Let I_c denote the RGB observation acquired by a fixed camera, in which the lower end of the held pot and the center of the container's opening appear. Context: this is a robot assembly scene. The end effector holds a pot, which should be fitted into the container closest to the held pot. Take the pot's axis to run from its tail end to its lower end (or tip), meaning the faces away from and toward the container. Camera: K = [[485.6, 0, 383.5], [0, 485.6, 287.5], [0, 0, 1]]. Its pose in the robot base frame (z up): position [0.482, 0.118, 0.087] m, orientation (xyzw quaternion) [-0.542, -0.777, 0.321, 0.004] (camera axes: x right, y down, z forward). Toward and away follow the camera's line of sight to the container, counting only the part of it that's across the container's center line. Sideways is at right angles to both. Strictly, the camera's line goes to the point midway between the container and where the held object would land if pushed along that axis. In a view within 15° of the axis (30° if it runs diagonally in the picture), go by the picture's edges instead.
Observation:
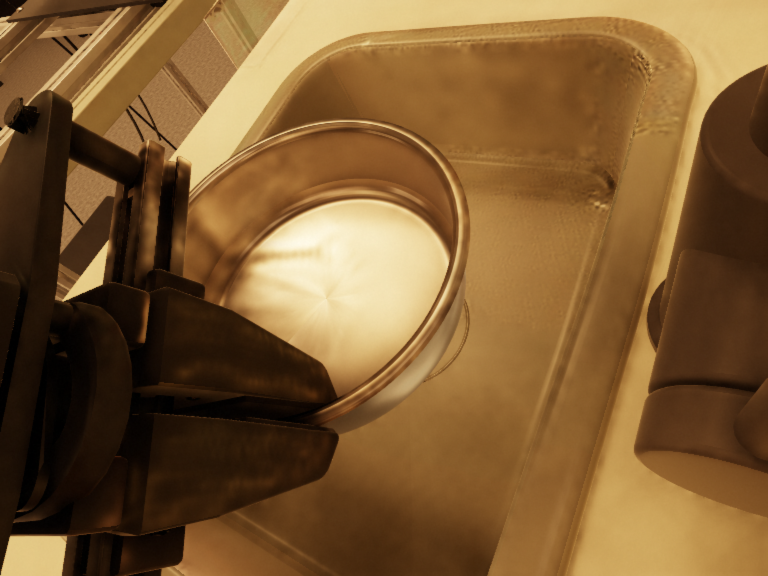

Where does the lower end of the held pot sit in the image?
[328, 299]
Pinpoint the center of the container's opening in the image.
[353, 245]
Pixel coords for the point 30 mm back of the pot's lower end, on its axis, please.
[282, 246]
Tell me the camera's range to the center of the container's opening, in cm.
17.2 cm
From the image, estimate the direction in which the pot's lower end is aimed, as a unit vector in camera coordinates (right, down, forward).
[0.31, 0.49, 0.81]
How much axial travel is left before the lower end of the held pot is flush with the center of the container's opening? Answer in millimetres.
7.3 mm
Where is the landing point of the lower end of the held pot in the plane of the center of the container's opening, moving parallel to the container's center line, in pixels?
[337, 310]
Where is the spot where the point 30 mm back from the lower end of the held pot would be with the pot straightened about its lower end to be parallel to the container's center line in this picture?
[279, 245]
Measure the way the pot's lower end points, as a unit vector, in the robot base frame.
[0.00, -0.04, -1.00]
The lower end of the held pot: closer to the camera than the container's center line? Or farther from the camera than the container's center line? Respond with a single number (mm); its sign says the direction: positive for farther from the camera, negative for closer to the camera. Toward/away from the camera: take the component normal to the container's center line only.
-19.1
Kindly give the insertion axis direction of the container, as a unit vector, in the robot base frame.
[0.00, 0.00, -1.00]
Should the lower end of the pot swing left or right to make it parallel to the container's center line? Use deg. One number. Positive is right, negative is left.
1
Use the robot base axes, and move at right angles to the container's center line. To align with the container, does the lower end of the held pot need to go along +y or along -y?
-y
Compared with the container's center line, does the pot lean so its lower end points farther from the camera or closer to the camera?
Farther
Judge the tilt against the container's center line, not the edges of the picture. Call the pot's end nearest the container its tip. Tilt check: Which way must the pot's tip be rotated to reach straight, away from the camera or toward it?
The tip must be rotated 2° toward the camera.
